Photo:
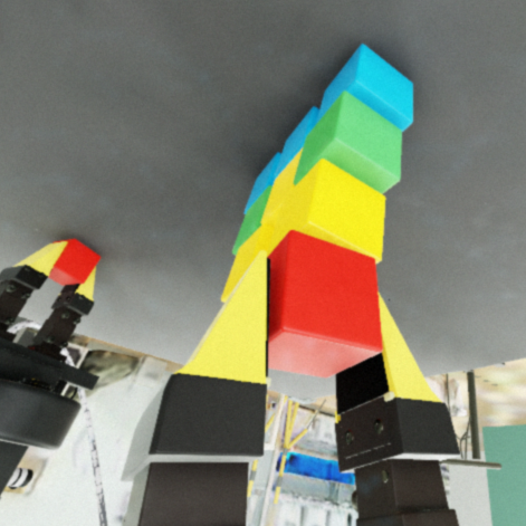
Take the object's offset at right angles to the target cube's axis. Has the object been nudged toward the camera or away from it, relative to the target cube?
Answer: Toward it
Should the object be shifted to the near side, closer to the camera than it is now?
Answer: No
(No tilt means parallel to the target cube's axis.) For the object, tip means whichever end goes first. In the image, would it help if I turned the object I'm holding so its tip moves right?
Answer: Yes
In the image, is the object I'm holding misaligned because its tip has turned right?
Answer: No
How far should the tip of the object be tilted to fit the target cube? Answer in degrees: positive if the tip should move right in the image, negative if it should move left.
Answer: +8°
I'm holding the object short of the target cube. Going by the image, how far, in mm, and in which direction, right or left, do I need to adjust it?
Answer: 3 mm, right
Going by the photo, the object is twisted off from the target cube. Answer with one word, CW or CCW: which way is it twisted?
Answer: CCW
